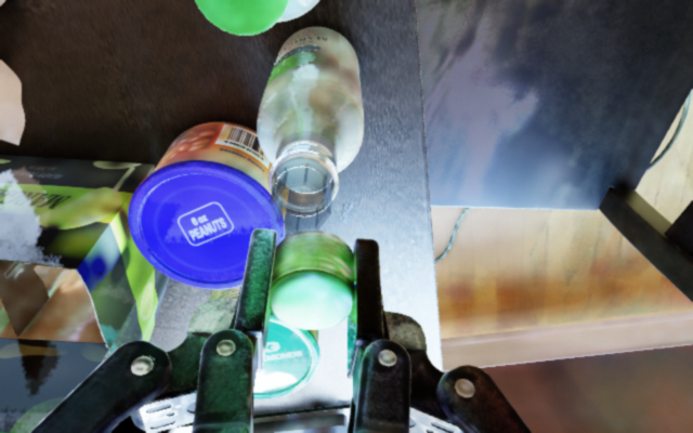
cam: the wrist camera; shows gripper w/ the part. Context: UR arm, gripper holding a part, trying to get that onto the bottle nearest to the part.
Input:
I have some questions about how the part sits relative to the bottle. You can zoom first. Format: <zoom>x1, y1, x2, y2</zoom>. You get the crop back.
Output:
<zoom>220, 100, 440, 320</zoom>
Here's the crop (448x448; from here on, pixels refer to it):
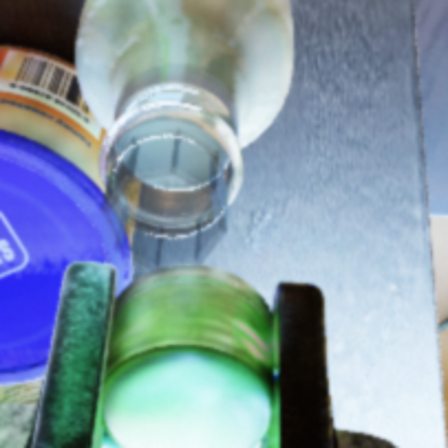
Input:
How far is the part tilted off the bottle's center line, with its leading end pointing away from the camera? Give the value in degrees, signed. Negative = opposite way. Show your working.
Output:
If it were straight, the part would be seen about 38° from end-on
It's seen about 42° from end-on
Its back end leans 42 - 38 = 4° further from the camera, so its leading end points nearer to the camera
Answer: -4
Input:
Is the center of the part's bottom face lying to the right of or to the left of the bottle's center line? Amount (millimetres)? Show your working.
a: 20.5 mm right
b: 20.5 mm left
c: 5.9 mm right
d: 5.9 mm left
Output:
Leading end at (191, 327), bottle at (164, 221)
Gap along the axis ≈ 15.8 mm
Pushed straight on, it lands at (195, 269)
Its miss has a component of 35.6 px to the right
Scale that way ≈ 6.06 px/mm
Offset = 35.6 / 6.06 = 5.9 mm
Answer: c
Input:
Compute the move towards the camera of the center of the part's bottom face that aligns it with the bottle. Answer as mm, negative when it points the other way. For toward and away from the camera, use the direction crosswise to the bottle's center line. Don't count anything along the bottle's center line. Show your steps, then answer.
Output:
Leading end at (191, 327), bottle at (164, 221)
Gap along the axis ≈ 15.8 mm
Pushed straight on, it lands at (195, 269)
Its miss has a component of 45.1 px further from the camera
Scale that way ≈ 5.01 px/mm
Offset = 45.1 / 5.01 = 9.0 mm
Answer: +9.0
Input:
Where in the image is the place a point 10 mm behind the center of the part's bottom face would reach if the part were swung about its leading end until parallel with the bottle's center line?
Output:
(188, 369)
